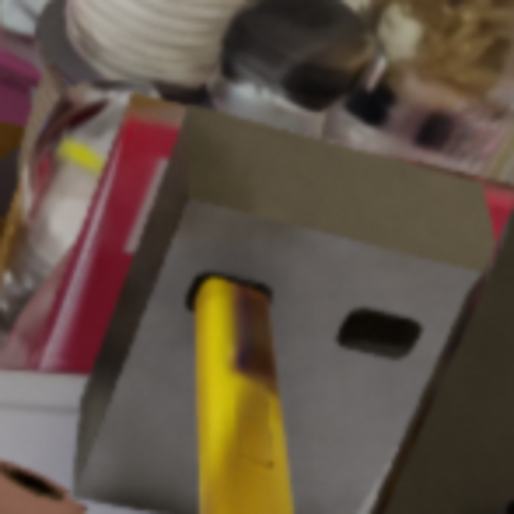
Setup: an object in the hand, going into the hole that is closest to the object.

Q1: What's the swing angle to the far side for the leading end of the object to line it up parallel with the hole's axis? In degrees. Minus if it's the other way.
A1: -12
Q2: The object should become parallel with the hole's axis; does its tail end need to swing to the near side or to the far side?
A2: far side
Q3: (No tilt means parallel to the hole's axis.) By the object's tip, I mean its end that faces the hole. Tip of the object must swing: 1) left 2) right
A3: 2
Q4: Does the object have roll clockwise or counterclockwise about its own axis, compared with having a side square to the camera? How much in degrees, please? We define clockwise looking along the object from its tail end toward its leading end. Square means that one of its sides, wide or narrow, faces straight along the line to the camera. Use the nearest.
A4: clockwise, 25°
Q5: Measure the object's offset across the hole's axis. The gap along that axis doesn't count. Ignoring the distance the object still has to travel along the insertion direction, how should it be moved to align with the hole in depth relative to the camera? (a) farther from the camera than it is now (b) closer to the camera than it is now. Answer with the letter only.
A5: a
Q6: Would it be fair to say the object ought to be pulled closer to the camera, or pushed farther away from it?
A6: pushed
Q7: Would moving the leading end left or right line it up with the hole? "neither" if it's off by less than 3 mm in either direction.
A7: neither
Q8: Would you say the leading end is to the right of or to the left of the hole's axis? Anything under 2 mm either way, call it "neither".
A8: neither
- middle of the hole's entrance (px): (229, 298)
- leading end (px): (231, 298)
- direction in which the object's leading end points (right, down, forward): [-0.07, -0.52, 0.85]
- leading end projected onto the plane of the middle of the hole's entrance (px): (230, 267)
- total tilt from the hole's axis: 12°
